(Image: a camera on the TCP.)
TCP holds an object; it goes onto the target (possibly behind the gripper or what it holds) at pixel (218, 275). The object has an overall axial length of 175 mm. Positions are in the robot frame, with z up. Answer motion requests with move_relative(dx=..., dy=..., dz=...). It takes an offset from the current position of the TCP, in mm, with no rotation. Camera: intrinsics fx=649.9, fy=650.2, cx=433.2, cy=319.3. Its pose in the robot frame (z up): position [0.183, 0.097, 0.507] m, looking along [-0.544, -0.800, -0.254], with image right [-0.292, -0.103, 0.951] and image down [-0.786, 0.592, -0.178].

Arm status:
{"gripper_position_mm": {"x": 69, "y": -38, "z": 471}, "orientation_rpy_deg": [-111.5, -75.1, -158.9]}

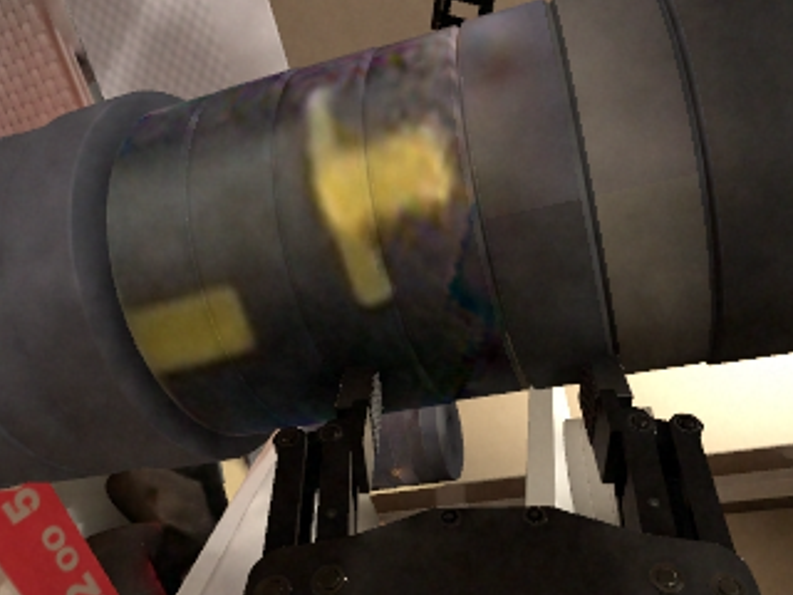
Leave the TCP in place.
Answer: move_relative(dx=0, dy=0, dz=0)
